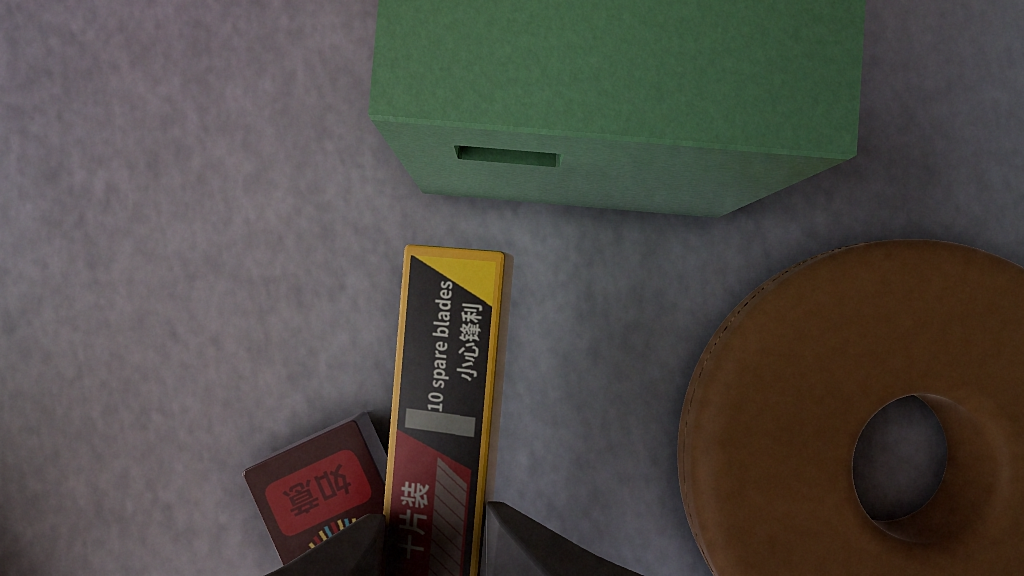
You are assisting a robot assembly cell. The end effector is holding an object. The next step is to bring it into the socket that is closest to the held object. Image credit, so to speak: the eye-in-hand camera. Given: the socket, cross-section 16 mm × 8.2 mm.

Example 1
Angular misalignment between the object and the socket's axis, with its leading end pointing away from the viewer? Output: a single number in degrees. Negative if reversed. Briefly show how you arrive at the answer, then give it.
Leading end at [460, 248]
30 mm back along its center line: [444, 448]
If it were straight, that would be at [443, 452]
The difference has a component of 3.0 px away from the viewer
At about 1.61 px/mm, that's 3.0 / 1.61 = 1.9 mm
Its rear end leans asin(1.9 / 30) = 4° that way, so its leading end points toward the viewer
Answer: -4

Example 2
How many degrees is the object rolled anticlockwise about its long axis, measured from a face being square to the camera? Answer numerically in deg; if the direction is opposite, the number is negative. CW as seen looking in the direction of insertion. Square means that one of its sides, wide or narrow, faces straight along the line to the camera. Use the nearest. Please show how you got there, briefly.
Across its leading end, its midline runs from [412, 245] to [510, 252]
Square to the camera, that would run from [409, 244] to [511, 253]
So it's rolled about 16° anticlockwise
Answer: +16

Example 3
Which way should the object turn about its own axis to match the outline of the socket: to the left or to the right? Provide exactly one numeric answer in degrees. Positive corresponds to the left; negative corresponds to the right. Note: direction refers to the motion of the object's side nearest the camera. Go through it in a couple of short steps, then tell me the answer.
Across its leading end, its midline runs from [412, 245] to [510, 252]
Matched to the socket, that would run from [409, 244] to [511, 253]
So it's rolled about 11° to the left
Answer: -11

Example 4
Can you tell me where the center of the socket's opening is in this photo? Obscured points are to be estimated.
[508, 156]

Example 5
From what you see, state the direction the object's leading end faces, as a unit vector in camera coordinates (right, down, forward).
[0.08, -1.00, -0.02]

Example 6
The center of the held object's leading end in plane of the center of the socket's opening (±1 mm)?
No

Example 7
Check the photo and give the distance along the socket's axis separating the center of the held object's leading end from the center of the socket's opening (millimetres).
14.5 mm

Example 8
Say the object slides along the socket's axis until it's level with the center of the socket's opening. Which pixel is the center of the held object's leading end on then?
[468, 152]
